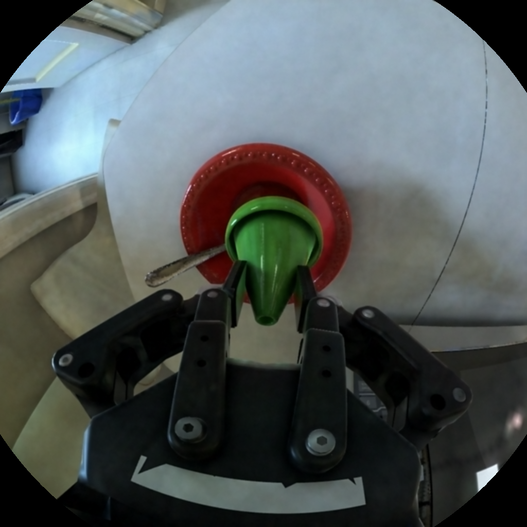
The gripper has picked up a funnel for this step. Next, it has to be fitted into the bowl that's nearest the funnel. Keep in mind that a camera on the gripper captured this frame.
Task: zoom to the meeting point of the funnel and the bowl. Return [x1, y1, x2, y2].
[130, 70, 440, 380]
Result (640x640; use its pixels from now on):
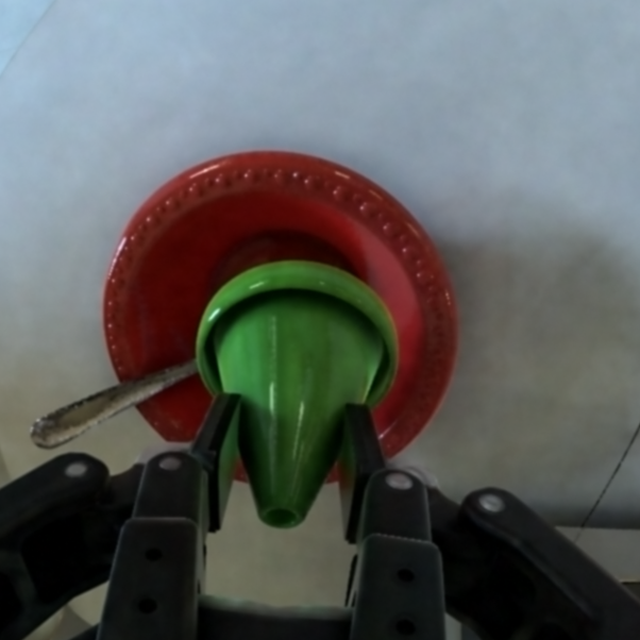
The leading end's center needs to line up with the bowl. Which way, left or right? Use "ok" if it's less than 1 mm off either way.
left
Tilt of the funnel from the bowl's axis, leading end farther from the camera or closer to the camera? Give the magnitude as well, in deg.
closer, 10.5°
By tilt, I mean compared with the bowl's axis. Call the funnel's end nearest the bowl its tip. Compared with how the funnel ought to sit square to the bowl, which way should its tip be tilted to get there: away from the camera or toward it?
Away from the camera
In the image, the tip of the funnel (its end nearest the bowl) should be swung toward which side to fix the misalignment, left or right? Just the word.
right
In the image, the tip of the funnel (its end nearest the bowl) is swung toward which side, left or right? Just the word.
left
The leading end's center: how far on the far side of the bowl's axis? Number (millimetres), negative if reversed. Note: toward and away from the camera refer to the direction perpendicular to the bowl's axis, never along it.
-13
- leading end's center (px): [298, 347]
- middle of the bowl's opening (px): [266, 352]
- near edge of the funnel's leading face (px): [336, 265]
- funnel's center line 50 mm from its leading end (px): [288, 458]
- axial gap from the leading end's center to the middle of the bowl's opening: 12 mm
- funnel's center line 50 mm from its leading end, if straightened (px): [272, 427]
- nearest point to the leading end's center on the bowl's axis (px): [259, 366]
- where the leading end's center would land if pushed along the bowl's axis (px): [302, 333]
